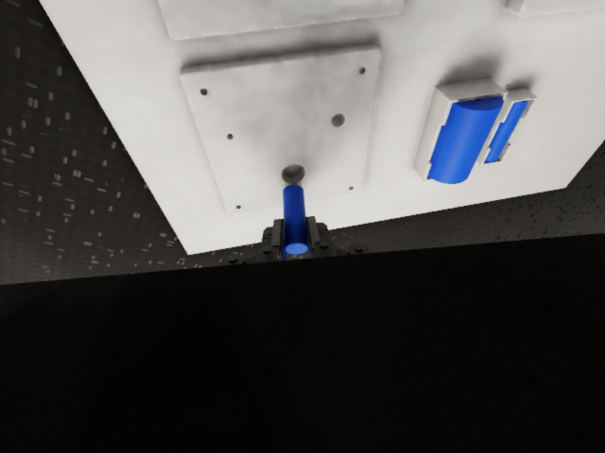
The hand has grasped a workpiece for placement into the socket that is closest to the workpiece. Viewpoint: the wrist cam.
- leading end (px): x=293, y=191
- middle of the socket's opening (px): x=293, y=174
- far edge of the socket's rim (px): x=295, y=182
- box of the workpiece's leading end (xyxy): [282, 184, 303, 197]
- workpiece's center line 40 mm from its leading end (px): x=295, y=237
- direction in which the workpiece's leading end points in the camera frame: [-0.06, -0.84, 0.54]
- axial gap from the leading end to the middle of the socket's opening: 6 mm
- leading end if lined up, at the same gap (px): x=294, y=179
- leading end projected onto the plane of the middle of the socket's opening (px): x=291, y=186
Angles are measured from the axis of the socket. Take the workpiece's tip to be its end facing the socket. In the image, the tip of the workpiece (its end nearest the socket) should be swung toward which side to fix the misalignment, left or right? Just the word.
left
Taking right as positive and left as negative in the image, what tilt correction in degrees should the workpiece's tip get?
-8°
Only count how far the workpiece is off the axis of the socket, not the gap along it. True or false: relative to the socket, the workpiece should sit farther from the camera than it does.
False
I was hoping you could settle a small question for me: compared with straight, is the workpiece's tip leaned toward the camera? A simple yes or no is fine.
Yes
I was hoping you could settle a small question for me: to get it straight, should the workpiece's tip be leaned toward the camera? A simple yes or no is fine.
No
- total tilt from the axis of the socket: 11°
